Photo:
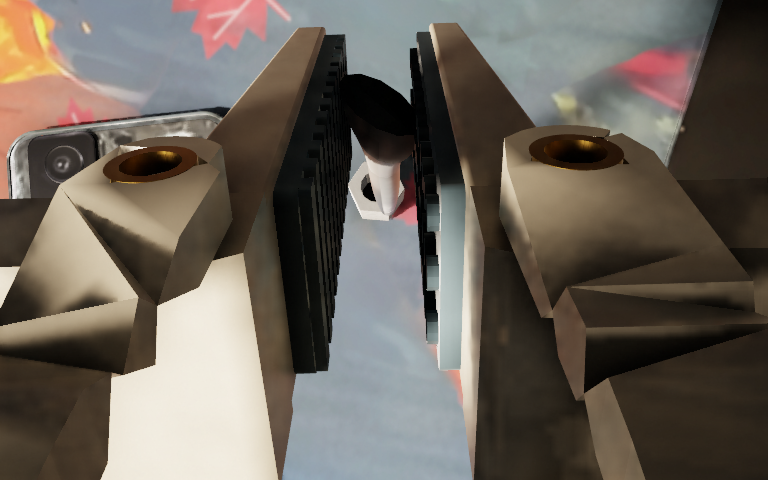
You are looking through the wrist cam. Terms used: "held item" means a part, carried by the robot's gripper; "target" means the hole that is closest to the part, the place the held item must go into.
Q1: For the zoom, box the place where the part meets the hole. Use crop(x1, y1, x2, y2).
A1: crop(290, 140, 470, 320)
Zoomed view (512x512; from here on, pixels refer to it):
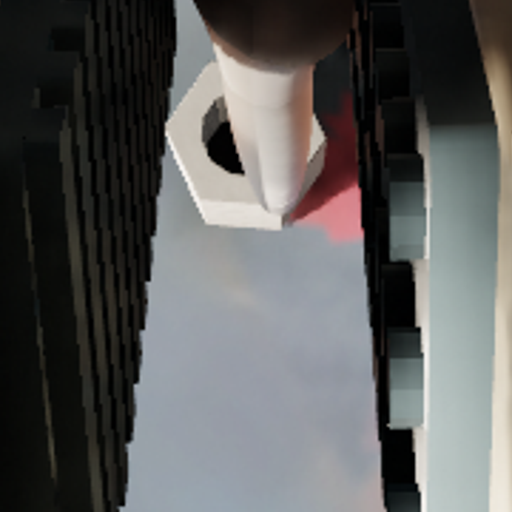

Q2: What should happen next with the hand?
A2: Move the part 3 mm left and 9 mm up in the image. Then push it straight in.
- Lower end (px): (277, 196)
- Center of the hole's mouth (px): (245, 132)
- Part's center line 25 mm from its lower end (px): (274, 156)
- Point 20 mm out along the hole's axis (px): (241, 96)

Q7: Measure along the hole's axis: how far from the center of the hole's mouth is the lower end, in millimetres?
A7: Can't tell exactly when looking along the axis: about 15 to 37 mm. A look from the side would settle it.
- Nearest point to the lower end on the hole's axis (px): (241, 100)
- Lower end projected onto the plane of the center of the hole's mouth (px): (277, 220)
